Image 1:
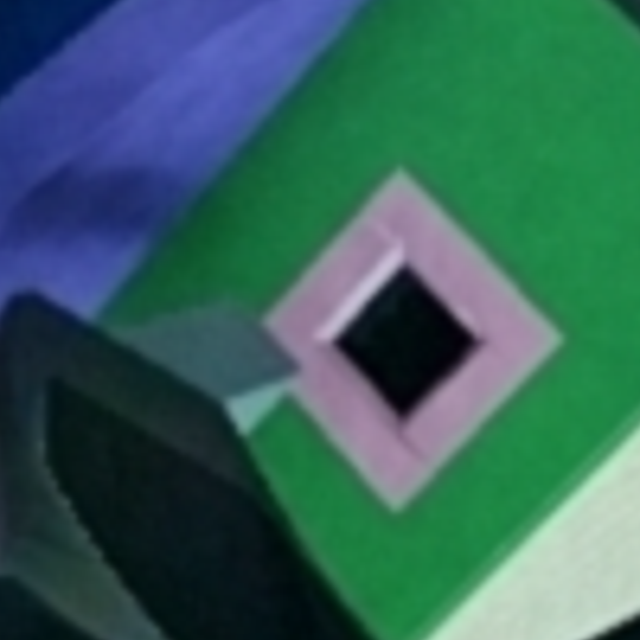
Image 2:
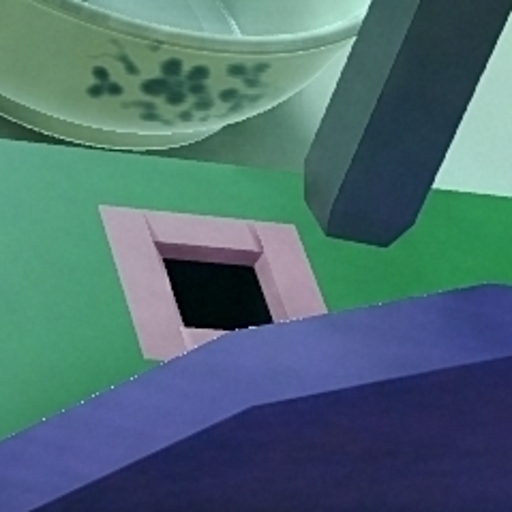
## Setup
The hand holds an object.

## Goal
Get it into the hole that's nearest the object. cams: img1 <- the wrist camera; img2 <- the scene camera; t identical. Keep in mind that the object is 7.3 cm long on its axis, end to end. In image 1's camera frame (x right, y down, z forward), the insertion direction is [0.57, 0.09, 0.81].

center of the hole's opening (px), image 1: (397, 339)
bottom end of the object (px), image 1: (251, 363)
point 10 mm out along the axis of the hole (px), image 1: (352, 333)
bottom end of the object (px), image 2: (345, 225)
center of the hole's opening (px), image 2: (223, 288)
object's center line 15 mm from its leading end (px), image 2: (398, 102)
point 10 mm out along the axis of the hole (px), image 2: (253, 220)
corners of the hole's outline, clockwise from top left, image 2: (157, 244), (261, 254), (289, 332), (183, 323)
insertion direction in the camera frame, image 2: [-0.36, 0.66, 0.66]
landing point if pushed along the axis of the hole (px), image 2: (300, 318)
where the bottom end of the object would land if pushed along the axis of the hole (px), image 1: (318, 370)
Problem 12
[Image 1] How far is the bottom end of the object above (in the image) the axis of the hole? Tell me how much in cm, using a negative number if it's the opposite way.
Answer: -0.39
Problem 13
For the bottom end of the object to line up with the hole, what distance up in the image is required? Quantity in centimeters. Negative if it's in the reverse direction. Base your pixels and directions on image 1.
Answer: +0.39
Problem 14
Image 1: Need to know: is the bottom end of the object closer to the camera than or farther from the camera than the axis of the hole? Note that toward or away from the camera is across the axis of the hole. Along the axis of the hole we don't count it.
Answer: farther
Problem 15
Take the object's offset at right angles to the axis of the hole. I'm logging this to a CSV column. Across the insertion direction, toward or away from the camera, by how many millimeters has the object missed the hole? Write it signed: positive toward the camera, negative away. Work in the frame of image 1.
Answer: -8.3
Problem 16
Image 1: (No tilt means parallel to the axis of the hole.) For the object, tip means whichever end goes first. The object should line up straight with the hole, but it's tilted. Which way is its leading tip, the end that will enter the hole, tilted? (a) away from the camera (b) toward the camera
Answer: a
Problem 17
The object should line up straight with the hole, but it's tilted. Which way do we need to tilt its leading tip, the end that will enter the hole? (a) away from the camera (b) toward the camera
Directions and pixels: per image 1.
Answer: b
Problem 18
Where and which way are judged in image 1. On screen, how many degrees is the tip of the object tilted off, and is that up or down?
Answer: 11°, up
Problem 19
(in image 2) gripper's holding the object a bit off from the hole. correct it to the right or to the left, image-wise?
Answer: to the left
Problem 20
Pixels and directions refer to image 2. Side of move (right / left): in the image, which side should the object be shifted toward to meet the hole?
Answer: Left
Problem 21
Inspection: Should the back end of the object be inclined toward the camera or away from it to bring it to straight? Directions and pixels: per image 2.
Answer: The back end should be inclined 12° toward the camera.
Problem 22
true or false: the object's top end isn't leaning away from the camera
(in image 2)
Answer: false
